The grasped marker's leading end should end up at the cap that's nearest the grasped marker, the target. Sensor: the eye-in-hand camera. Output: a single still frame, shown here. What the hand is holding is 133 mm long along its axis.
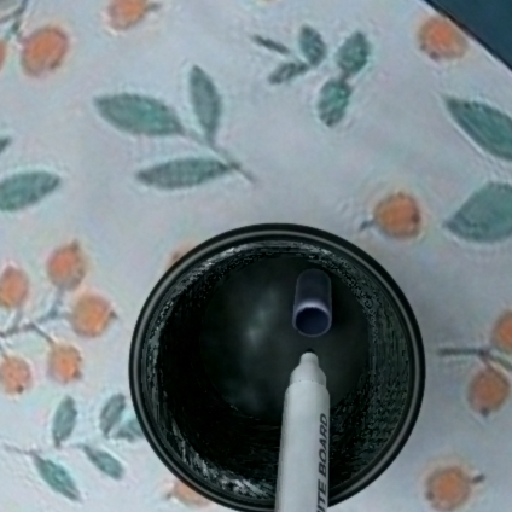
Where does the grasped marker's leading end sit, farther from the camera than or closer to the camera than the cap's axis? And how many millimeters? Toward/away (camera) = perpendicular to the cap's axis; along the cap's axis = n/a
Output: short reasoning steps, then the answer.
Leading end at (309, 349), cap at (311, 321)
Gap along the axis ≈ 20.0 mm
Pushed straight in, it lands at (311, 318)
Its miss has a component of 3.5 px closer to the camera
Scale that way ≈ 1.97 px/mm
Offset = 3.5 / 1.97 = 1.8 mm
Answer: 1.8 mm closer

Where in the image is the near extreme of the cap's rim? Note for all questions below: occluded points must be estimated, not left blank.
(312, 308)

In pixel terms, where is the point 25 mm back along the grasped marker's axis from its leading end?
(307, 394)

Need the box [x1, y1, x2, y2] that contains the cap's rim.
[295, 308, 328, 334]

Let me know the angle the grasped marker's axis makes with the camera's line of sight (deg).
39
